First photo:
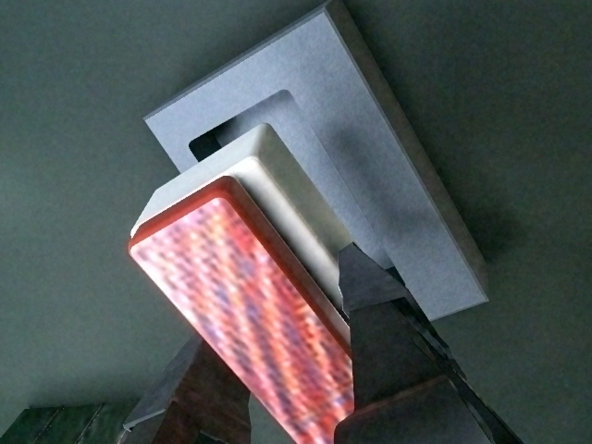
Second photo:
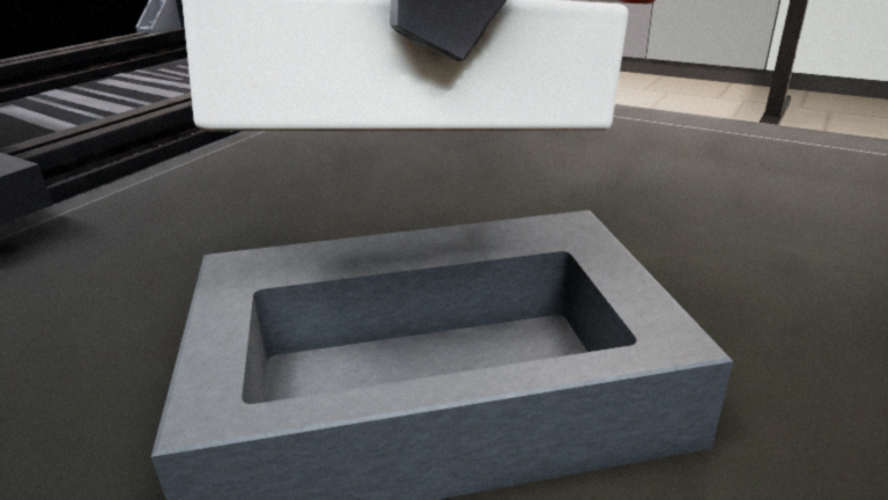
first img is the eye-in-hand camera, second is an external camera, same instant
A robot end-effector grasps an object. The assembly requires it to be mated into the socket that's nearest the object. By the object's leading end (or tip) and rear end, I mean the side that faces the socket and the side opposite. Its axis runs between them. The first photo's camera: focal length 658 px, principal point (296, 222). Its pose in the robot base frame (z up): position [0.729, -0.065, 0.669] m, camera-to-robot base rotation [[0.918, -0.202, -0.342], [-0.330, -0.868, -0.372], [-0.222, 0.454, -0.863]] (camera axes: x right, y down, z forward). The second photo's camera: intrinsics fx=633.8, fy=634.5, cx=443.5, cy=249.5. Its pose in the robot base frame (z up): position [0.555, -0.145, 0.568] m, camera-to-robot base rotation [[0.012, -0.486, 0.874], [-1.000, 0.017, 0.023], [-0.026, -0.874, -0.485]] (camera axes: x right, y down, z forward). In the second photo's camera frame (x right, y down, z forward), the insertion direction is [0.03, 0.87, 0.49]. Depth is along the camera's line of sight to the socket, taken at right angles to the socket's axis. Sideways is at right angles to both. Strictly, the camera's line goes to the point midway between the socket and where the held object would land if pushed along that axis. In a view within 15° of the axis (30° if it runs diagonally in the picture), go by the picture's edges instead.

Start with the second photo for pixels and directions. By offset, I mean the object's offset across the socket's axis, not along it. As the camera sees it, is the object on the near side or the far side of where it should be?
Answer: the far side
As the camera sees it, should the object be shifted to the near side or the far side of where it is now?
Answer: the near side
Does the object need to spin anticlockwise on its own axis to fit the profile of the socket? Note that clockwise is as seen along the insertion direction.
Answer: no
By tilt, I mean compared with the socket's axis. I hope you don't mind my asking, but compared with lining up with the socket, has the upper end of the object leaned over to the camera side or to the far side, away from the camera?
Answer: Far side
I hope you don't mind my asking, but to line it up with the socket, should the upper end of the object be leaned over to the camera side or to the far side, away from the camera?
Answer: Camera side
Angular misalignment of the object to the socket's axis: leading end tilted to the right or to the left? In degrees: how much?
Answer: 5 degrees left
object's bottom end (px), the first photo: (293, 264)
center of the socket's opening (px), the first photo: (298, 217)
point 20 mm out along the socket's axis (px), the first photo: (283, 249)
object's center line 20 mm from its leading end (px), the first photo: (285, 313)
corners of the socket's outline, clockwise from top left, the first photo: (185, 143), (286, 86), (408, 288), (308, 326)
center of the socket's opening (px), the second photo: (432, 315)
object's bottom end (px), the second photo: (402, 113)
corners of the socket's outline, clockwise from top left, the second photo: (253, 290), (567, 250), (640, 343), (240, 405)
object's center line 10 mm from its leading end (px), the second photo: (403, 57)
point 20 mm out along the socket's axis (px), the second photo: (428, 227)
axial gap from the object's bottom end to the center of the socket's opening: 39 mm
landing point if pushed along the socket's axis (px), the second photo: (412, 290)
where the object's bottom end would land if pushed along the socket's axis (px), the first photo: (322, 197)
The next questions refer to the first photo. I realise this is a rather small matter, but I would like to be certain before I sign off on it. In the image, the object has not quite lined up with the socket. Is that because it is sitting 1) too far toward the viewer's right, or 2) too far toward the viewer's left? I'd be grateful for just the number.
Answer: 1
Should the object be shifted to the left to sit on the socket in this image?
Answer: Yes
